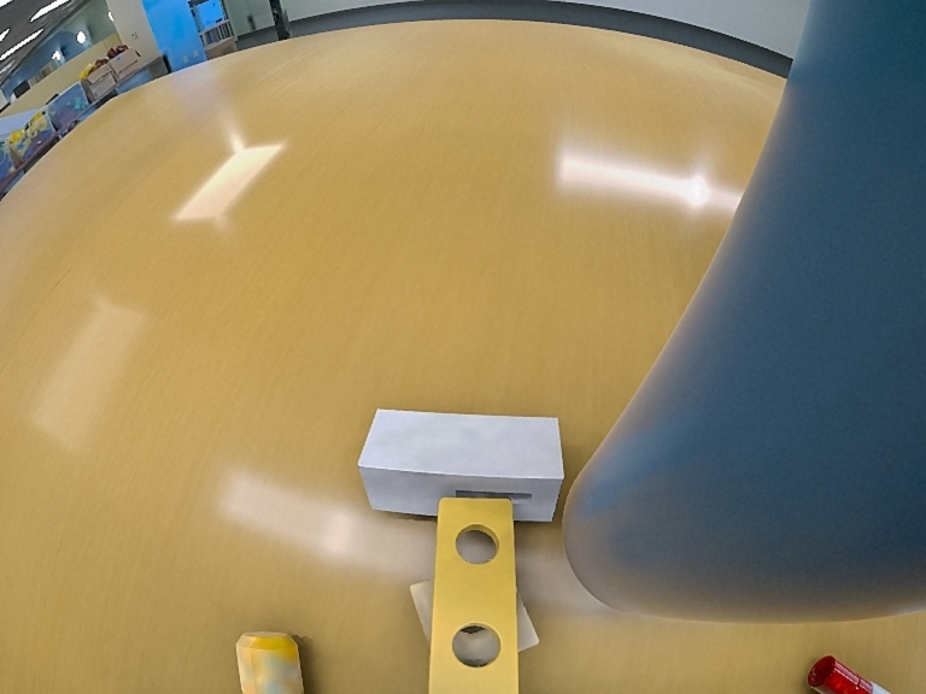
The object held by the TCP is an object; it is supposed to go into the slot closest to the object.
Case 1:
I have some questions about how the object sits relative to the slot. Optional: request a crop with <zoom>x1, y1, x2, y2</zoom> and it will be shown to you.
<zoom>390, 400, 670, 680</zoom>
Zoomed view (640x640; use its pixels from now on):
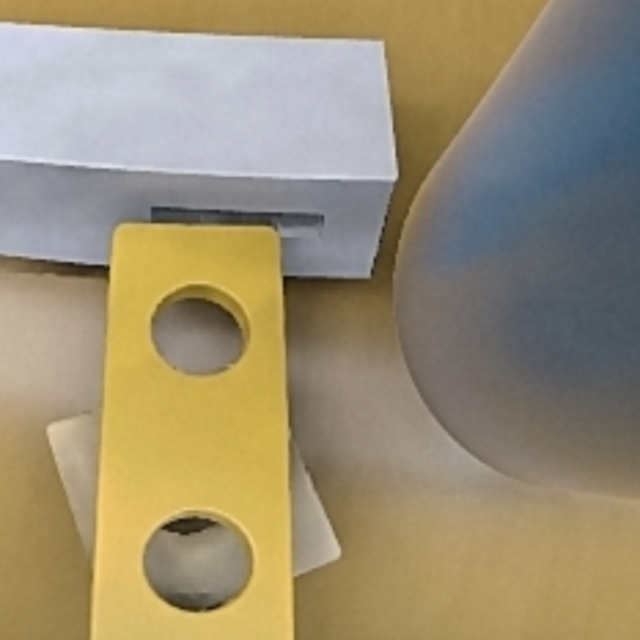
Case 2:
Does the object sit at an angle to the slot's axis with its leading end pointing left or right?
left
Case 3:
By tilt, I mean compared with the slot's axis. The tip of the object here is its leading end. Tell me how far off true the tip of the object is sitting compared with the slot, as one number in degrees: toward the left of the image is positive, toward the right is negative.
4°
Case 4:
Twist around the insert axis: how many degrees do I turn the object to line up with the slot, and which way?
7°, counterclockwise
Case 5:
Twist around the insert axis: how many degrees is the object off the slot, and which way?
7°, clockwise
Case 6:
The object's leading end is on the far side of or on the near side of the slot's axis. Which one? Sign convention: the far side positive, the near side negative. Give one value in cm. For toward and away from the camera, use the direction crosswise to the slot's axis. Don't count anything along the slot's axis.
0.0
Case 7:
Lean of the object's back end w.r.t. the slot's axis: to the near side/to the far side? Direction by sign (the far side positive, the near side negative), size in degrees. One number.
9
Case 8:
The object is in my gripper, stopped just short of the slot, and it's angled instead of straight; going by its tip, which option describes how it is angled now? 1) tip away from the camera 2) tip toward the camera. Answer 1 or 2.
2
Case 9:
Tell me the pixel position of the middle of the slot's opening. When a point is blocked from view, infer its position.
[236, 223]
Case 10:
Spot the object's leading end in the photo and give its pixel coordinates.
[197, 228]
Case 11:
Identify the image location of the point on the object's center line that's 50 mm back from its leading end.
[190, 598]
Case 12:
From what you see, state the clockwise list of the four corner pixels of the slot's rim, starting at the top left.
[150, 205], [324, 213], [320, 238], [151, 230]
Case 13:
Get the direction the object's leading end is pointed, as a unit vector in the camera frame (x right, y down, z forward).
[0.03, -0.67, 0.74]
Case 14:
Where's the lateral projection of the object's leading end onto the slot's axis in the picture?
[236, 232]
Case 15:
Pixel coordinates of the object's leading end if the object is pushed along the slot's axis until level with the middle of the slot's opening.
[198, 220]
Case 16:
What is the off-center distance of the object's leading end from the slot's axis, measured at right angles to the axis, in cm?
0.5 cm
